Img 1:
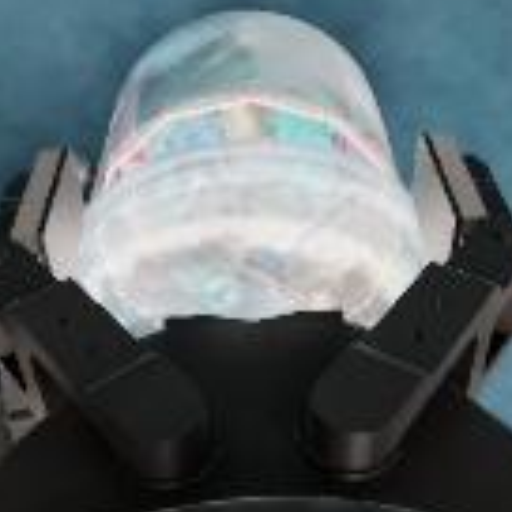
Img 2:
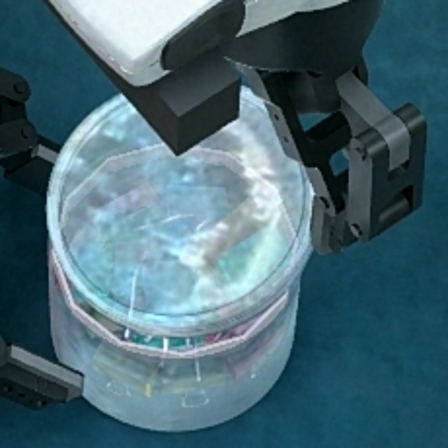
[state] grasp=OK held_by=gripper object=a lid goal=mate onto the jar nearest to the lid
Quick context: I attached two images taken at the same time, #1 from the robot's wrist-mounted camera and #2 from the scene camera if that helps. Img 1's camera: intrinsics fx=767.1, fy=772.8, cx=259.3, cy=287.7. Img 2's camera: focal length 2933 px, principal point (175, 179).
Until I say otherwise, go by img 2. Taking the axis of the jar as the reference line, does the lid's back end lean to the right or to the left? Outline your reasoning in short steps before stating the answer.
Leading end at (185, 211)
10 mm back along its center line: (181, 201)
If it were straight, that would be at (186, 197)
The difference has a component of 3.9 px to the left
At about 2.7 px/mm, that's 3.9 / 2.7 = 1.4 mm
Its back end leans asin(1.4 / 10) = 8° that way, so its leading end points to the right
=> Left

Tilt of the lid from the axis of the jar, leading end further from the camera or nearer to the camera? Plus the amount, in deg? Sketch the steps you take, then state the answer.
Leading end at (185, 211)
10 mm back along its center line: (181, 201)
If it were straight, that would be at (186, 197)
The difference has a component of 3.3 px nearer to the camera
At about 2.33 px/mm, that's 3.3 / 2.33 = 1.4 mm
Its back end leans asin(1.4 / 10) = 8° that way, so its leading end points further from the camera
=> Further, 8°

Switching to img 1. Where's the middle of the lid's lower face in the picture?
(251, 280)

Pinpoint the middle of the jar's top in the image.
(248, 241)

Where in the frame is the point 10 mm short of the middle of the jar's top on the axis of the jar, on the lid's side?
(248, 261)

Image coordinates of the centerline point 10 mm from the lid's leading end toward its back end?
(253, 309)

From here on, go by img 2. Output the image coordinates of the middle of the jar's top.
(175, 246)

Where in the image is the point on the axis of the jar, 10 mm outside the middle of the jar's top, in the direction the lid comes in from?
(175, 233)

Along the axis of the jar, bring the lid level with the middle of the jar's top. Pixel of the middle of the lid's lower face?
(184, 242)

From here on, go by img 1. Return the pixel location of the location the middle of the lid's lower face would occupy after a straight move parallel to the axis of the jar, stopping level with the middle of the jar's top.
(250, 231)
